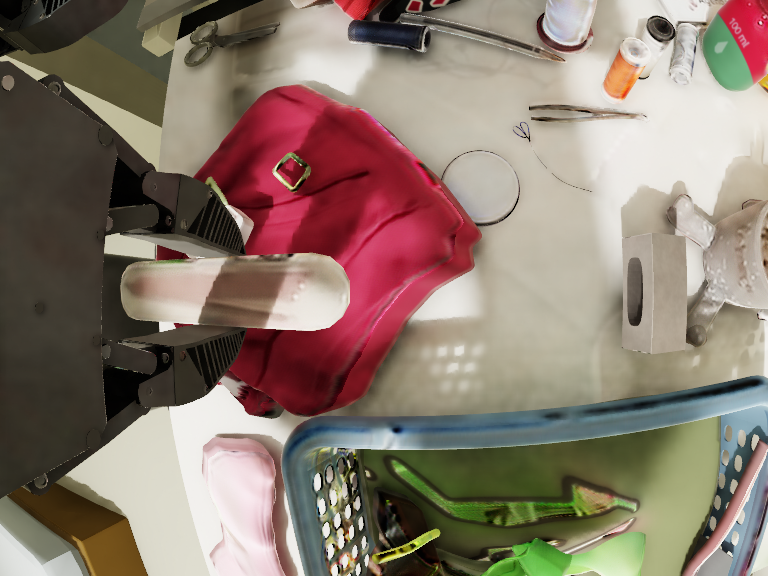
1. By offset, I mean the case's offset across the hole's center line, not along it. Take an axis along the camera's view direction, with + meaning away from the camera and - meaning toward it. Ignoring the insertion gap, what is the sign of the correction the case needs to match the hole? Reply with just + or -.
+
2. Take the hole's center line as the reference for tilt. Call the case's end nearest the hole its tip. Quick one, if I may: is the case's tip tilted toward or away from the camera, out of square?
Toward
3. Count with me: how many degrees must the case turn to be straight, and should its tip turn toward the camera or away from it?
20 degrees, away from the camera.
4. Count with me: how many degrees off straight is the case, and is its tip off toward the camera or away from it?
20 degrees, toward the camera.
